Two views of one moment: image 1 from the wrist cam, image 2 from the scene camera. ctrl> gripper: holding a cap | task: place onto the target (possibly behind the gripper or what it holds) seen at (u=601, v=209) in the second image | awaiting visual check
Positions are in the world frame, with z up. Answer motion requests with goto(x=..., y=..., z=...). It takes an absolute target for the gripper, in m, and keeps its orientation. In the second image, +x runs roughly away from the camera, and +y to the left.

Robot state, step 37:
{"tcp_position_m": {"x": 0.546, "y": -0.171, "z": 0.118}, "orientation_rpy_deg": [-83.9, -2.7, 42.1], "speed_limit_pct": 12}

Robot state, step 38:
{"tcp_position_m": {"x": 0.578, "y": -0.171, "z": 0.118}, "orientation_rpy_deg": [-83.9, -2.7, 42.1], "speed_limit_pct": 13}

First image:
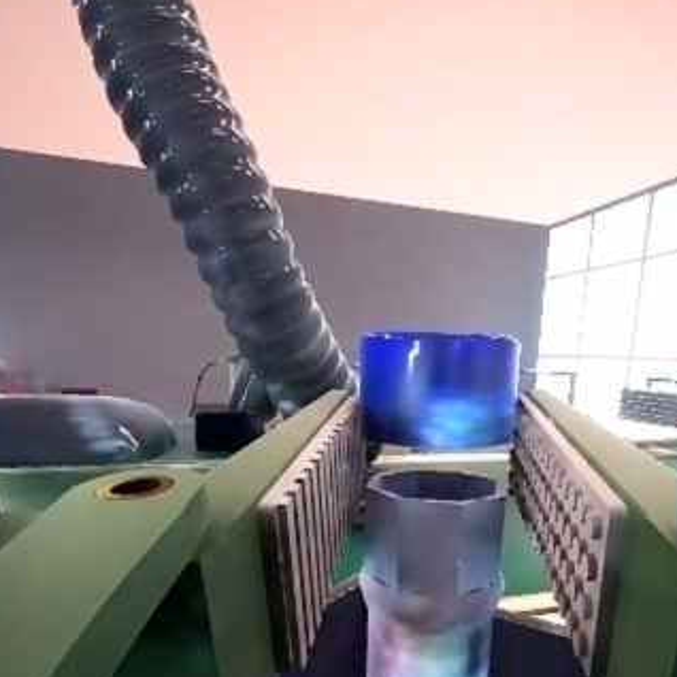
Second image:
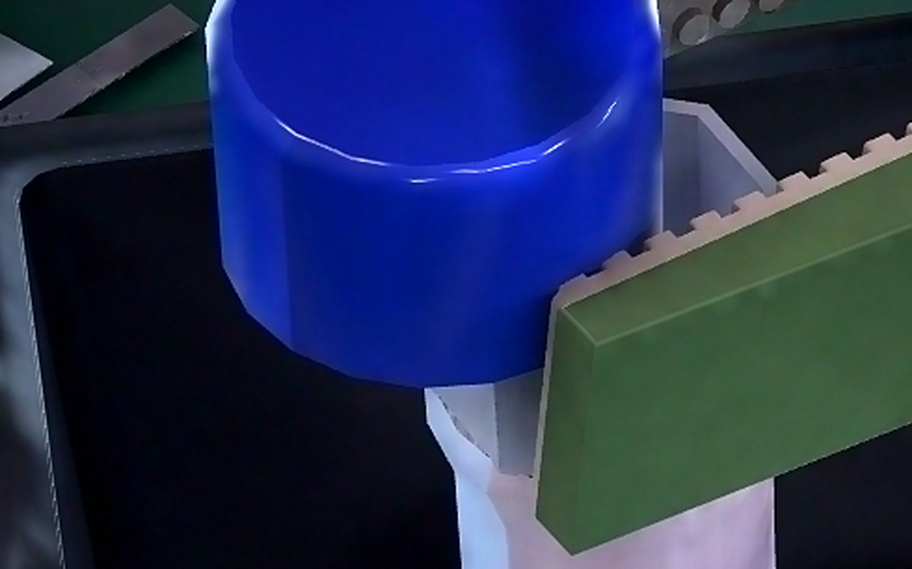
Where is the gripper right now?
{"x": 0.578, "y": -0.171, "z": 0.118}

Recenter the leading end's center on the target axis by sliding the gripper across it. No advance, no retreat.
goto(x=0.589, y=-0.182, z=0.118)

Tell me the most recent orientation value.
[-83.9, -2.7, 42.1]

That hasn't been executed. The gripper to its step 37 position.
goto(x=0.546, y=-0.171, z=0.118)
